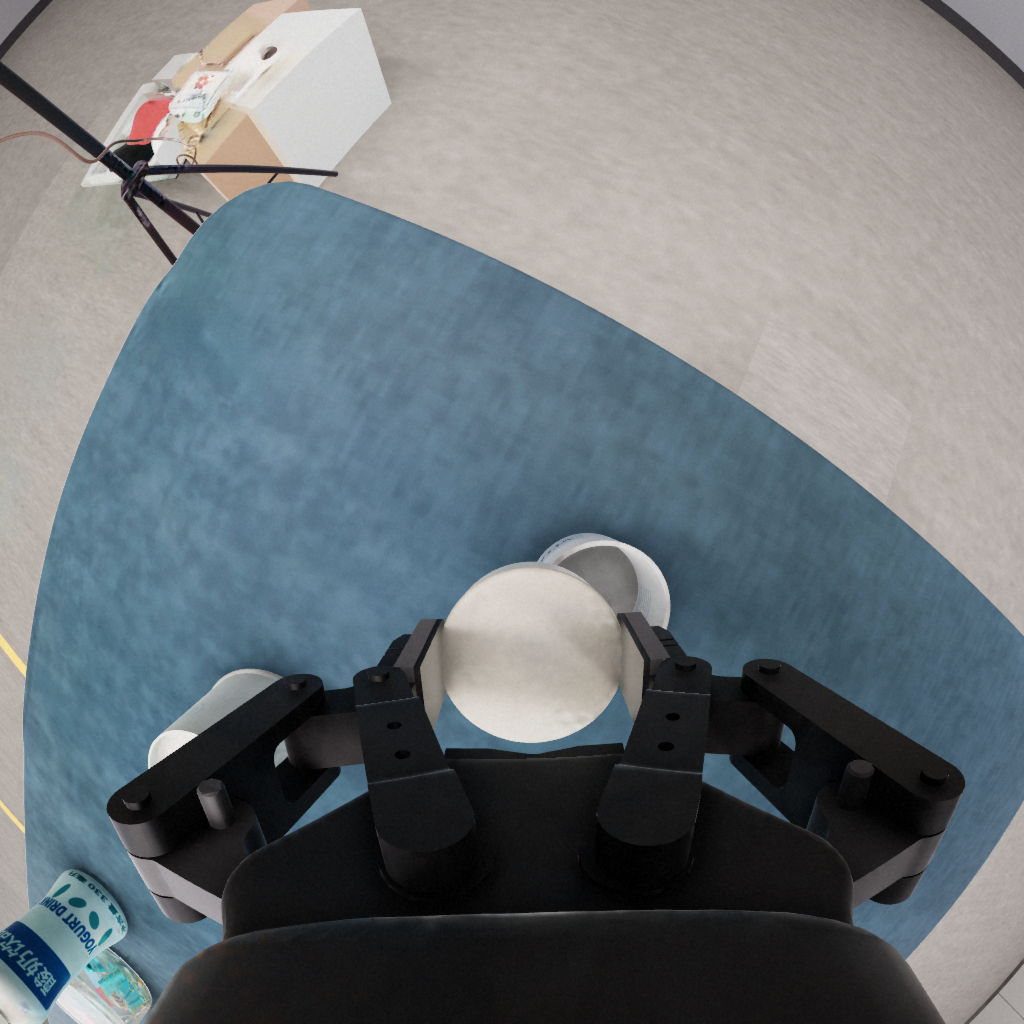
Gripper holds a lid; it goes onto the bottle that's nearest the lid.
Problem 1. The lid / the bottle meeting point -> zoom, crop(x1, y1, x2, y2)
crop(180, 350, 700, 870)
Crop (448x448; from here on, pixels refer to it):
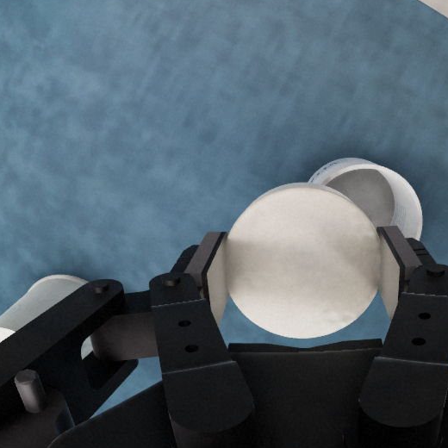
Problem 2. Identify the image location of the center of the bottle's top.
(364, 224)
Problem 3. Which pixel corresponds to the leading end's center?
(302, 251)
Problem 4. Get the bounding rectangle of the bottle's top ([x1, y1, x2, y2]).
[303, 164, 422, 281]
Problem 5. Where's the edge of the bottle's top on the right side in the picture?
(423, 222)
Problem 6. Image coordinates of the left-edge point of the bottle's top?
(303, 225)
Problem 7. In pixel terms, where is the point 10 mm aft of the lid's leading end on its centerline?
(302, 259)
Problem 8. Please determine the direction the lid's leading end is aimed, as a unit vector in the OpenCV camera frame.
[0.03, -0.03, 1.00]
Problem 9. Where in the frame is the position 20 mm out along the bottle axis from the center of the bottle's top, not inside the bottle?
(373, 235)
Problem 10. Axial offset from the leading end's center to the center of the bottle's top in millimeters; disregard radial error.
Hard to tell from nearly end-on: probably 6 to 25 mm. A side view would settle it.
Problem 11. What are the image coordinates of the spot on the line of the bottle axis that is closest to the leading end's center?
(368, 230)
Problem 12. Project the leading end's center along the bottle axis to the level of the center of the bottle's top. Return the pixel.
(302, 245)
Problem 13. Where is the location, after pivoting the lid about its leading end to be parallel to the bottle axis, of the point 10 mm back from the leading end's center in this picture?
(303, 259)
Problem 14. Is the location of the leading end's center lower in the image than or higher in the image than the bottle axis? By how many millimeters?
8 mm lower
